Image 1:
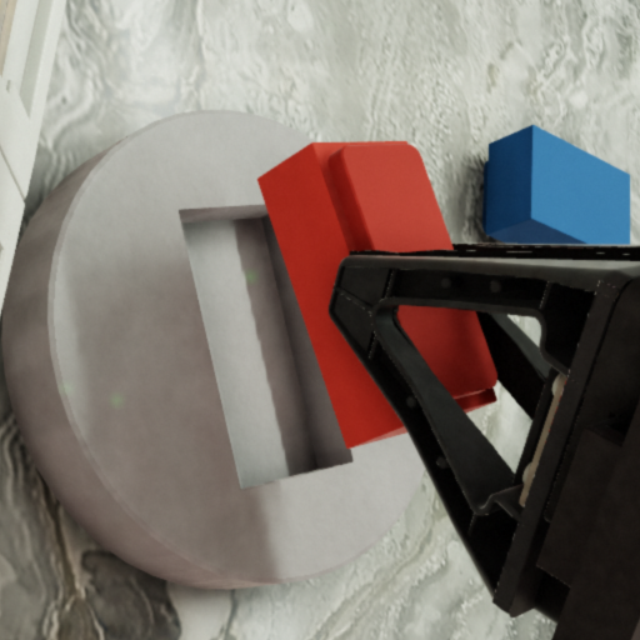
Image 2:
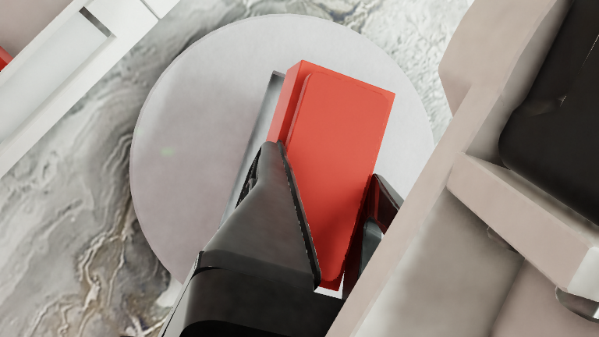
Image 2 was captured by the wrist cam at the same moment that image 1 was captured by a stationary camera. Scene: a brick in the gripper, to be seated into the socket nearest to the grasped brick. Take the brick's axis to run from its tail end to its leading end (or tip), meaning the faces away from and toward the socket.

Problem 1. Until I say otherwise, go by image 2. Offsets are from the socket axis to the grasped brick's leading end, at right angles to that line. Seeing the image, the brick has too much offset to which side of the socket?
The right
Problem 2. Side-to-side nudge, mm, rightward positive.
-1.6 mm
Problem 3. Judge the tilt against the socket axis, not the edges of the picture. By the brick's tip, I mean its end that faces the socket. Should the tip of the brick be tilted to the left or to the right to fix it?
The tip should be tilted to the right.
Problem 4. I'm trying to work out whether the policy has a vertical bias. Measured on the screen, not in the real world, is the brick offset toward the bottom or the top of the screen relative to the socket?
Top
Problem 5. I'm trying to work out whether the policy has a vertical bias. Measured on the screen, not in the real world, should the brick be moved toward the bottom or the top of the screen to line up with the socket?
Bottom
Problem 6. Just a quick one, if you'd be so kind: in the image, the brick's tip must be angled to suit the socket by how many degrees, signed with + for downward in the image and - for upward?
-5°
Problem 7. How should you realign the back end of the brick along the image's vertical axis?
Tilt it down
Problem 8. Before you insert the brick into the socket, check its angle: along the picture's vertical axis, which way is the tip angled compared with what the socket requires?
Down
